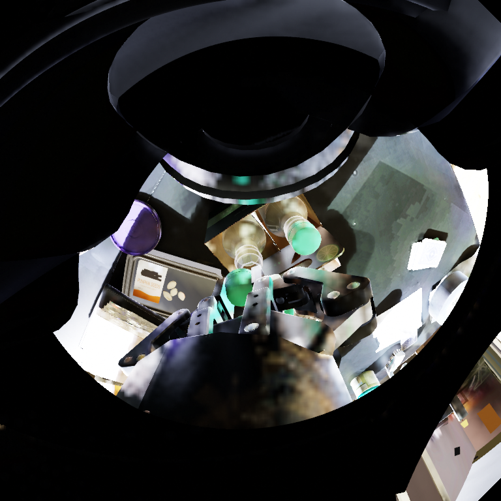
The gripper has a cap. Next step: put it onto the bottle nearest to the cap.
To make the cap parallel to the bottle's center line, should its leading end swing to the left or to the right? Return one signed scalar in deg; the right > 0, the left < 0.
2
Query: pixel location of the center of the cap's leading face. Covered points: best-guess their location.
(240, 280)
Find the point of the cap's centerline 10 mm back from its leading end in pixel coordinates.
(242, 289)
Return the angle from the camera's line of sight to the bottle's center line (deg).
32 degrees
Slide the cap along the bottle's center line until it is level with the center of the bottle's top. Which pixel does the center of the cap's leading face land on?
(239, 273)
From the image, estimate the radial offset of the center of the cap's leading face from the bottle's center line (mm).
9.7 mm
